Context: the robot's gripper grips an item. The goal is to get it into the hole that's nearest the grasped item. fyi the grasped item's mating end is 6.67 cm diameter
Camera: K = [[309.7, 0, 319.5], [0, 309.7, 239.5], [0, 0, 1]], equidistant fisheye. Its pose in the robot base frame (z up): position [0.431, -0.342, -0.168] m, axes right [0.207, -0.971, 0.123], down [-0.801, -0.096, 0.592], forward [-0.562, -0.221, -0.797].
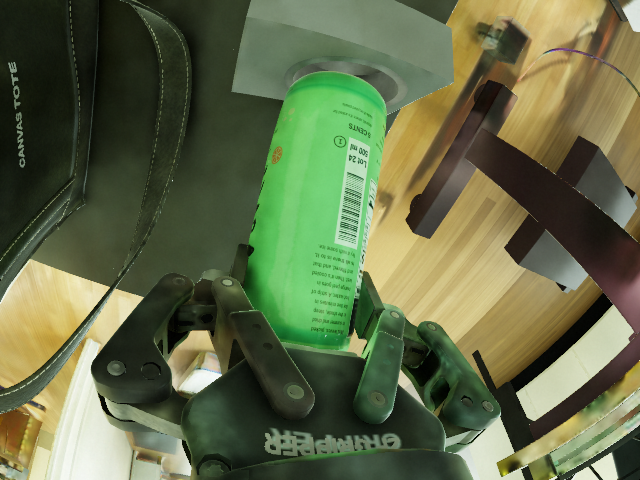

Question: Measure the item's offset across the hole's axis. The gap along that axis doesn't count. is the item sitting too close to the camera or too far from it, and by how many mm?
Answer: too far from the camera, 2.6 mm
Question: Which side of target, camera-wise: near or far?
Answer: Far.
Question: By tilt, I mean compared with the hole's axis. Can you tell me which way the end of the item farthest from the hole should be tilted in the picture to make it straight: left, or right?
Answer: Right
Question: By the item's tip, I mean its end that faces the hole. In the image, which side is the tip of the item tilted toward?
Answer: Right
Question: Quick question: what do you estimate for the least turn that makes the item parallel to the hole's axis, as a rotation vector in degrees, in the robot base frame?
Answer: [4, -12, 6]
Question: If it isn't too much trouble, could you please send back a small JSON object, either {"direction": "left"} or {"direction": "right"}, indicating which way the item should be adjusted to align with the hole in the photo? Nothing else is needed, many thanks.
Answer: {"direction": "right"}
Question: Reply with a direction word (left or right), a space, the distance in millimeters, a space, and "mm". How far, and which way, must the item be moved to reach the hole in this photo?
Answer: right 4.4 mm
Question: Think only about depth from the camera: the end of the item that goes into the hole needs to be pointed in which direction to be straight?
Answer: Toward the camera
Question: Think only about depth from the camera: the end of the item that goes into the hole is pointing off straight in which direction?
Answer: Away from the camera
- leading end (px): [337, 99]
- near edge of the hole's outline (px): [348, 61]
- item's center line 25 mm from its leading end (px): [330, 130]
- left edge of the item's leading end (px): [292, 93]
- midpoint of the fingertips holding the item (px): [301, 268]
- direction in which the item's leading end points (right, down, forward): [0.18, -0.97, 0.19]
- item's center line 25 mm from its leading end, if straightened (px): [333, 134]
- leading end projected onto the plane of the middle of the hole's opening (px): [338, 88]
